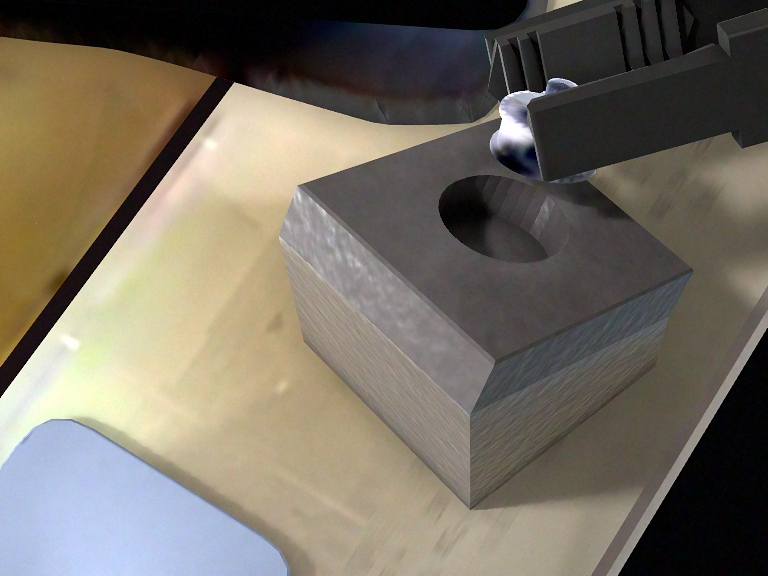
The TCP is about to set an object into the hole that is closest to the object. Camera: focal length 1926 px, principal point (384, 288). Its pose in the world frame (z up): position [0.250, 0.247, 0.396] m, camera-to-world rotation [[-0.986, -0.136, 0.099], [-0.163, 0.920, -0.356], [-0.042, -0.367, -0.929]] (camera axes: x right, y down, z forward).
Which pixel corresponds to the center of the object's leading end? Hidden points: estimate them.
(543, 155)
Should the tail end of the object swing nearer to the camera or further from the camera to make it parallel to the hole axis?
Nearer
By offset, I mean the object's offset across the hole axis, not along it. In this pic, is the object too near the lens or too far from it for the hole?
Too far
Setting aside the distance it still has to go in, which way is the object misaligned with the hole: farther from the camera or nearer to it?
Farther
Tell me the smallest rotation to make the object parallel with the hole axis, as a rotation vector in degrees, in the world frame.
[-8, -3, -4]
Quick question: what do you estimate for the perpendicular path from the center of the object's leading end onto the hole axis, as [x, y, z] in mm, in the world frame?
[3.8, 13.0, 9.5]
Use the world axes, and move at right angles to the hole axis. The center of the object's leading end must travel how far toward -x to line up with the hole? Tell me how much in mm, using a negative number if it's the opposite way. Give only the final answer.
-3.8
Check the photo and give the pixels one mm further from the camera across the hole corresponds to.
2.9
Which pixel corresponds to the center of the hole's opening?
(504, 217)
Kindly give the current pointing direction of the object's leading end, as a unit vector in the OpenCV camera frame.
[-0.26, 0.83, 0.49]
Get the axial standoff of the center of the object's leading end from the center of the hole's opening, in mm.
6.3
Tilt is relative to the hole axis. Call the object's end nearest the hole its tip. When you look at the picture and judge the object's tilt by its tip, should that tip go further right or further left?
The tip should go further left.
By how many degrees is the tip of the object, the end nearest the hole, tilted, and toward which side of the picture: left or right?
5.5° to the right
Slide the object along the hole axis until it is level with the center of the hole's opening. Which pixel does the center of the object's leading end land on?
(532, 180)
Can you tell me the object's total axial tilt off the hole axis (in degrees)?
9.0
